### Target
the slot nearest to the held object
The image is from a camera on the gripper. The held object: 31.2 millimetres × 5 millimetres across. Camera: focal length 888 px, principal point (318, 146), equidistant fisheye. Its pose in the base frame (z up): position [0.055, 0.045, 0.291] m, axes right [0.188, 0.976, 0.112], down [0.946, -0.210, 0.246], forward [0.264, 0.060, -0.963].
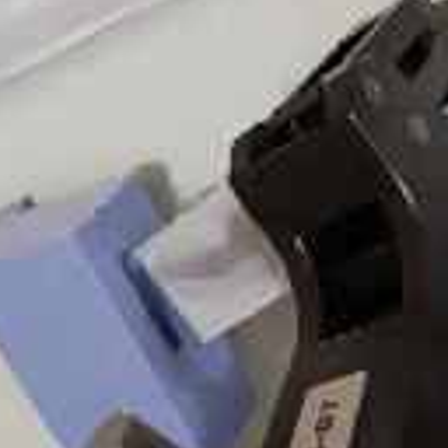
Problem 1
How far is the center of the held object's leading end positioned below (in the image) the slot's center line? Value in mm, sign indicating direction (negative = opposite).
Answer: -0.5

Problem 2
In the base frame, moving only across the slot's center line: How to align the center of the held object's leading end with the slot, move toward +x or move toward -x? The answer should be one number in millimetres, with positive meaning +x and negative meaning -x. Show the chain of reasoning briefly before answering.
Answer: Move toward the bottom of the picture ≈ 0.5 mm, along [0.92, 0.03, 0.38]
Move away from the viewer ≈ -3.8 mm, along [0.32, 0.48, -0.82]
x: 0.5 × 0.92 + -3.8 × 0.32 = -0.8 mm
Answer: -0.8

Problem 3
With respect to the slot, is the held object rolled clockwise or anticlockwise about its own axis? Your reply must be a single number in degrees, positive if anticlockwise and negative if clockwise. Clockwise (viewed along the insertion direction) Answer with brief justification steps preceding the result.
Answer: Across its leading end, its midline runs from (133, 252) to (205, 338)
Matched to the slot, that would run from (132, 252) to (206, 337)
So it's rolled about 2° clockwise
Answer: -2

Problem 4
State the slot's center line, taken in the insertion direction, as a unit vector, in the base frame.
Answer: [0.21, -0.88, -0.43]

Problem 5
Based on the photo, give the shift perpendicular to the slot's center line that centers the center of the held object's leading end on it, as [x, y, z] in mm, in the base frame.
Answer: [-0.7, -1.8, 3.3]

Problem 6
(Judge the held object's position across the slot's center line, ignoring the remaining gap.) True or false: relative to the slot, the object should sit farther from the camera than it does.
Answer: False

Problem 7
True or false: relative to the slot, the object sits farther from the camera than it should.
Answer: True
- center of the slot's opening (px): (151, 302)
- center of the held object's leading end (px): (169, 296)
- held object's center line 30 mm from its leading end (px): (249, 244)
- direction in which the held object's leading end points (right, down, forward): [-0.75, 0.51, 0.41]
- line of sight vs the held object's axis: 53°
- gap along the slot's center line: 3.8 mm
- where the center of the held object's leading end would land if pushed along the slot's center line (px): (158, 298)
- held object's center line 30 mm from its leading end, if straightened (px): (263, 273)
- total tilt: 15°
